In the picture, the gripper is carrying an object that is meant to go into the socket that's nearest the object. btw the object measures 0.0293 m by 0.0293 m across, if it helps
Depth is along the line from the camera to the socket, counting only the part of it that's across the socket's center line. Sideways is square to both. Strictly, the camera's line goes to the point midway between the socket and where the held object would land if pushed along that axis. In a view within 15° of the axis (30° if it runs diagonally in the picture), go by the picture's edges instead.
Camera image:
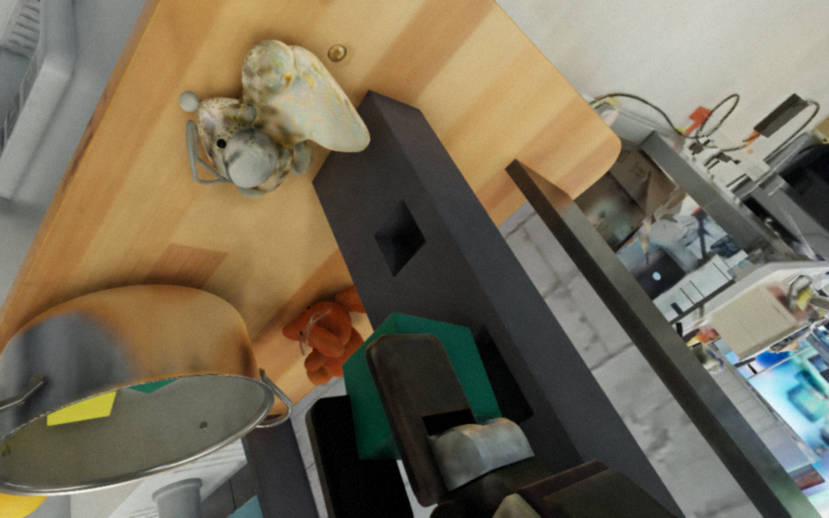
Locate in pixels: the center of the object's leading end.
(454, 392)
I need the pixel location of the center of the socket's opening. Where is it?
(475, 390)
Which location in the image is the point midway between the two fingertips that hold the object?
(362, 372)
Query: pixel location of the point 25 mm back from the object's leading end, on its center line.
(387, 386)
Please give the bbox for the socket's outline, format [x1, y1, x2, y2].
[427, 323, 534, 457]
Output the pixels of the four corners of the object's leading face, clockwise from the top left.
(416, 373), (470, 326), (503, 417), (438, 460)
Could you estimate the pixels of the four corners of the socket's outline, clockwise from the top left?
(427, 371), (483, 323), (534, 414), (467, 457)
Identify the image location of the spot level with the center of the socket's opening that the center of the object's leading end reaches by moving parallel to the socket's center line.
(473, 388)
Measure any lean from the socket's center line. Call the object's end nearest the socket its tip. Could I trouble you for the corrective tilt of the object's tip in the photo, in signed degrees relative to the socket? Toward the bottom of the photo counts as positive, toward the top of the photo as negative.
-12°
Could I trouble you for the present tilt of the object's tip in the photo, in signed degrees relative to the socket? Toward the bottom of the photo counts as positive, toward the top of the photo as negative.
+12°
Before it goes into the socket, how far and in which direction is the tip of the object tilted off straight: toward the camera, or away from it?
3° toward the camera
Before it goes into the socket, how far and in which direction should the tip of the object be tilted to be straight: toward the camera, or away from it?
3° away from the camera
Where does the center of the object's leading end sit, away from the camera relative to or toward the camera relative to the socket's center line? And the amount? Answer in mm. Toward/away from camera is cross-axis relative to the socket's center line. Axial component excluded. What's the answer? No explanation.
away, 1 mm
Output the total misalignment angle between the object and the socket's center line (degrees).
12°
